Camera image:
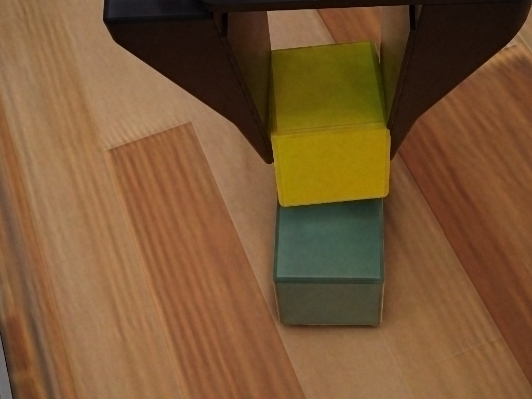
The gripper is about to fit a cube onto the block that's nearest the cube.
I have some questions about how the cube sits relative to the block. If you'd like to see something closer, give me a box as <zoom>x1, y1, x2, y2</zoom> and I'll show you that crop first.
<zoom>200, 10, 520, 330</zoom>
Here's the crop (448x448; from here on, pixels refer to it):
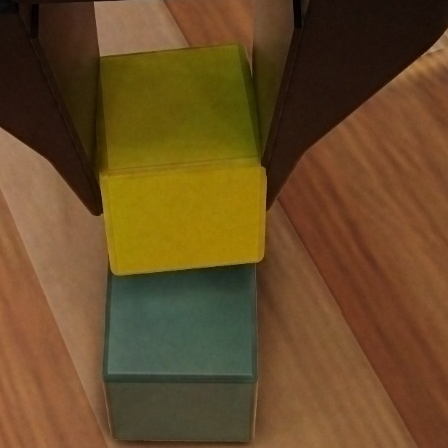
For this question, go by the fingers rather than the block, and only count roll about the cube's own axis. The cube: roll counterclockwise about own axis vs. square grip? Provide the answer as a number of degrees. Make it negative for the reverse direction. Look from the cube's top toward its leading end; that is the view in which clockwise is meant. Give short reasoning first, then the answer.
Across its leading end, its midline runs from [106, 217] to [254, 203]
Square in the fingers, that would run from [106, 212] to [254, 208]
So it's rolled about 5° counterclockwise
Answer: 5
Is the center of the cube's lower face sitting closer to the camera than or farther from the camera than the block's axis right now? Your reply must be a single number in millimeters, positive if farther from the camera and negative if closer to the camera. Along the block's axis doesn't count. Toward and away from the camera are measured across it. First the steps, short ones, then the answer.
Leading end at [180, 210], block at [181, 246]
Gap along the axis ≈ 14.8 mm
Pushed straight on, it lands at [182, 253]
Its miss has a component of 6.4 px closer to the camera
Scale that way ≈ 4.08 px/mm
Offset = 6.4 / 4.08 = 1.6 mm
Answer: -1.6
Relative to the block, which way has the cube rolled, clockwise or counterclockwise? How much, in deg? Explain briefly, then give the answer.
Across its leading end, its midline runs from [106, 217] to [254, 203]
Matched to the block, that would run from [106, 211] to [254, 209]
So it's rolled about 6° counterclockwise
Answer: 6° counterclockwise
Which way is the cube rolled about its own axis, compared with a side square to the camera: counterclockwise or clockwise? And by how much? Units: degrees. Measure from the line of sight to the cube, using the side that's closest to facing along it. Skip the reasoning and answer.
4° counterclockwise
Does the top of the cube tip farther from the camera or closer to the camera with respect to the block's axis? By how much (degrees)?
4° farther
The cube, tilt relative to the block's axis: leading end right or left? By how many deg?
0°
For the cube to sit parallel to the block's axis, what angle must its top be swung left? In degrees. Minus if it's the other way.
0
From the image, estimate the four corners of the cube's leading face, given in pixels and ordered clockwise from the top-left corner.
[102, 160], [244, 146], [264, 264], [111, 279]
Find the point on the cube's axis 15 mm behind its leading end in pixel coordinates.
[177, 158]
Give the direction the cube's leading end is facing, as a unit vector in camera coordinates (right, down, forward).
[0.09, 0.60, 0.79]
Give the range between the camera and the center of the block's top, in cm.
25.5 cm
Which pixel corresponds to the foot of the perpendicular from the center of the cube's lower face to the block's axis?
[179, 204]
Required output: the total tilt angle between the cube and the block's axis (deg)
4
